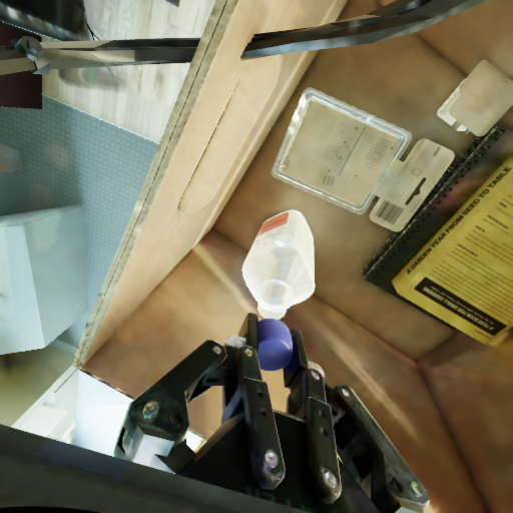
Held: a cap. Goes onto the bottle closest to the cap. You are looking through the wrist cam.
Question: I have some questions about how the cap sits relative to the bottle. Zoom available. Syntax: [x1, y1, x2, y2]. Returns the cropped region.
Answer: [210, 250, 320, 360]
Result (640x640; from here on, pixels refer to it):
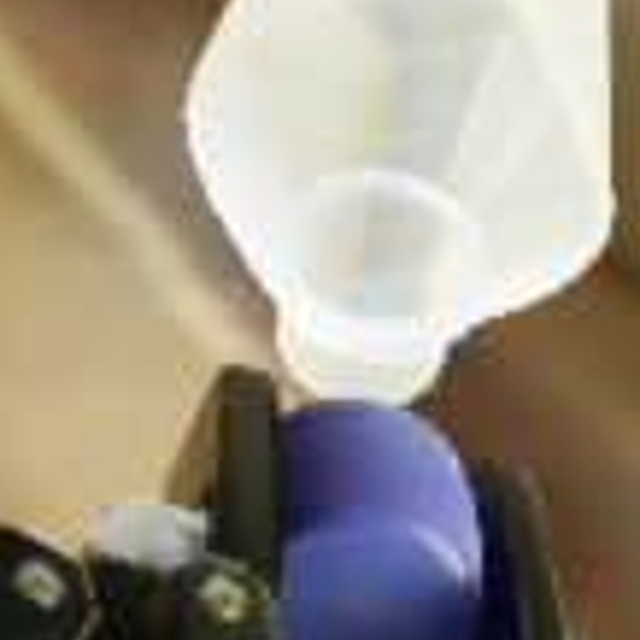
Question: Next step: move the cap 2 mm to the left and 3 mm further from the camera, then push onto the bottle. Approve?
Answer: No. That move goes the wrong way. Swing the cap's back end 9° to the left and 4° further from the camera, pivoting on its leading end. Move the cap 2 mm to the left and 3 mm nearer to the camera. Then guide it straight on.
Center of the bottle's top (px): (360, 343)
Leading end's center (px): (346, 491)
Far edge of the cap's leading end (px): (328, 583)
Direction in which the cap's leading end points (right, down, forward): [0.01, -0.39, 0.92]
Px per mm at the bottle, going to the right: 7.3
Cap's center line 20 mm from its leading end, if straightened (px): (323, 611)
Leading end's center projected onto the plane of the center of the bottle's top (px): (371, 361)
